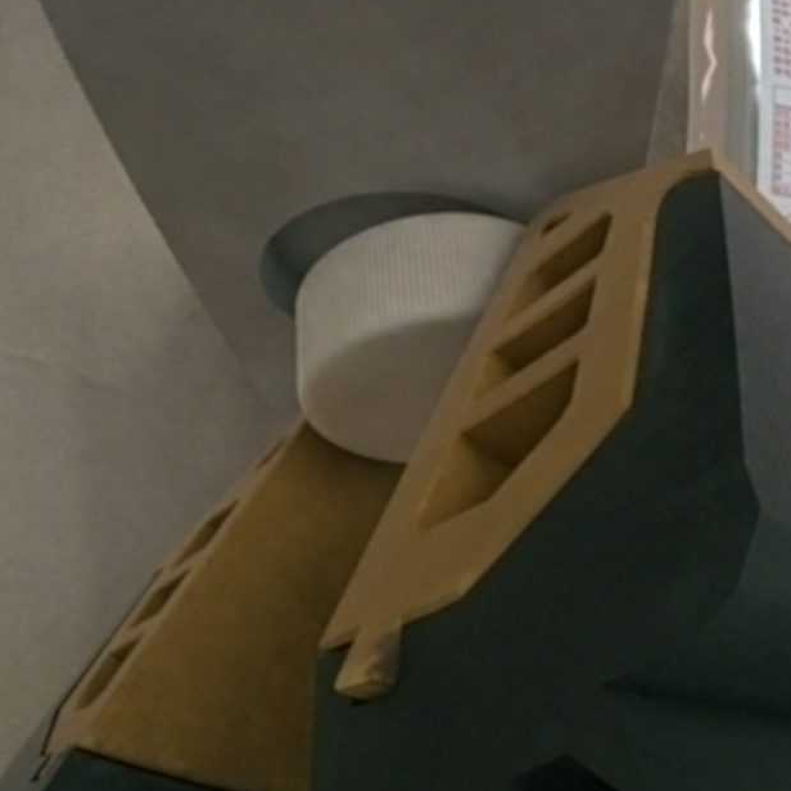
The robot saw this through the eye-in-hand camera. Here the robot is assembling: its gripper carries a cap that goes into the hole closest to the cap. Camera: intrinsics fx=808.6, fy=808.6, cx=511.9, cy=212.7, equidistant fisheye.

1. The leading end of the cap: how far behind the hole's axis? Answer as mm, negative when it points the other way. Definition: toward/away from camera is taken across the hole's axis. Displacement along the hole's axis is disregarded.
+0.4
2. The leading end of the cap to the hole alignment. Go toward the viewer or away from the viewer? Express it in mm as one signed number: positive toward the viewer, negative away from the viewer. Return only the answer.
+0.4
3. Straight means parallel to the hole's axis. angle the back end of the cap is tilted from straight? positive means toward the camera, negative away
+6°
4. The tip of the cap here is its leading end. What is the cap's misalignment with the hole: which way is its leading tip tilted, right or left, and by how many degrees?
Left, 3 degrees
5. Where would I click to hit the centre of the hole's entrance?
(399, 279)
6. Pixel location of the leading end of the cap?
(438, 309)
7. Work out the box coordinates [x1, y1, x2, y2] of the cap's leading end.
[297, 212, 576, 382]
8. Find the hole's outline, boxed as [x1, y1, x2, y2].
[259, 191, 540, 345]
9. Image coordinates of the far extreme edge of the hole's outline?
(404, 345)
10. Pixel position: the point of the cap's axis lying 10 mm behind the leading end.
(446, 375)
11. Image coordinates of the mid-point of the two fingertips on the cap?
(466, 336)
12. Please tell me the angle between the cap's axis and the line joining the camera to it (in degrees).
54°
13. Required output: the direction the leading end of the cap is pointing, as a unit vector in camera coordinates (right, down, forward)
[-0.15, -0.73, 0.67]
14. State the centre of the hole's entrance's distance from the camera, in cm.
10.5 cm
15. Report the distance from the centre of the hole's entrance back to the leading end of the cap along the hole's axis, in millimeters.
4.4 mm
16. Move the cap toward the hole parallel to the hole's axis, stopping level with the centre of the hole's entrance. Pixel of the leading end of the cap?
(437, 280)
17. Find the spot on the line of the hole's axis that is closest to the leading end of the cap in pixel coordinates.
(400, 308)
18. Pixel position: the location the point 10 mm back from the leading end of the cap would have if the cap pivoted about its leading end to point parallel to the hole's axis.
(441, 380)
